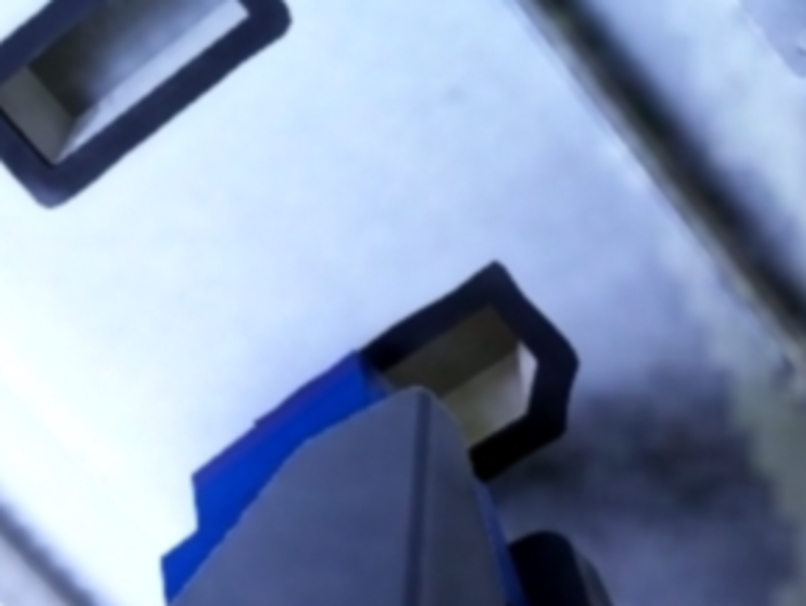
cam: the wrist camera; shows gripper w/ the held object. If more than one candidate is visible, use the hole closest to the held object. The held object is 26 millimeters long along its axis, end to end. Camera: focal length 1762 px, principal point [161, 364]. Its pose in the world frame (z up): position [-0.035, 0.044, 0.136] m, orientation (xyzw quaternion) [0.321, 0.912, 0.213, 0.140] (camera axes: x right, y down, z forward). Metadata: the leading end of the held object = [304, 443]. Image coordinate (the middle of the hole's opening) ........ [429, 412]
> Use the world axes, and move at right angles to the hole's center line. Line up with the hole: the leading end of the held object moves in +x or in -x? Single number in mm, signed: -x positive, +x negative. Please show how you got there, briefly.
Move right ≈ 9.6 mm, along [-0.78, 0.63, 0.00]
Move away from the camera ≈ -1.4 mm, along [0.63, 0.78, 0.00]
x: 9.6 × -0.78 + -1.4 × 0.63 = -8.4 mm
So: 8.4

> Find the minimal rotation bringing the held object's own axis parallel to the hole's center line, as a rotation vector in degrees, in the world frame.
[10, 5, 0]

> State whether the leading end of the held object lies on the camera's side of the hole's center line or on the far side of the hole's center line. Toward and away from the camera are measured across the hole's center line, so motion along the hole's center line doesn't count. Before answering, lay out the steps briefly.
Leading end at [304, 443], hole at [429, 412]
Gap along the axis ≈ 3.1 mm
Pushed straight in, it lands at [306, 423]
Its miss has a component of 15.4 px away from the camera
Scale that way ≈ 10.94 px/mm
Offset = 15.4 / 10.94 = 1.4 mm
So: Far side

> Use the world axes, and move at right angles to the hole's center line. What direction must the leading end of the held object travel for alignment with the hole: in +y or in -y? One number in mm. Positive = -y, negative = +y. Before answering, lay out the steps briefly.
Move right ≈ 9.6 mm, along [-0.78, 0.63, 0.00]
Move away from the camera ≈ -1.4 mm, along [0.63, 0.78, 0.00]
y: 9.6 × 0.63 + -1.4 × 0.78 = 5.0 mm
So: -5.0

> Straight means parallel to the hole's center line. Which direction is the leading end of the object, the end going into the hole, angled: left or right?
left

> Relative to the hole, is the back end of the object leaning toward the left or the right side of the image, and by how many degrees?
Toward the right side, 10 degrees

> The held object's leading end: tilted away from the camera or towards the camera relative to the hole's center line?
Towards

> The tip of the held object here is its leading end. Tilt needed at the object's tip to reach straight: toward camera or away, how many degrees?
Away, 4°

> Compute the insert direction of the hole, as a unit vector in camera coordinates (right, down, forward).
[0.12, -0.48, 0.87]
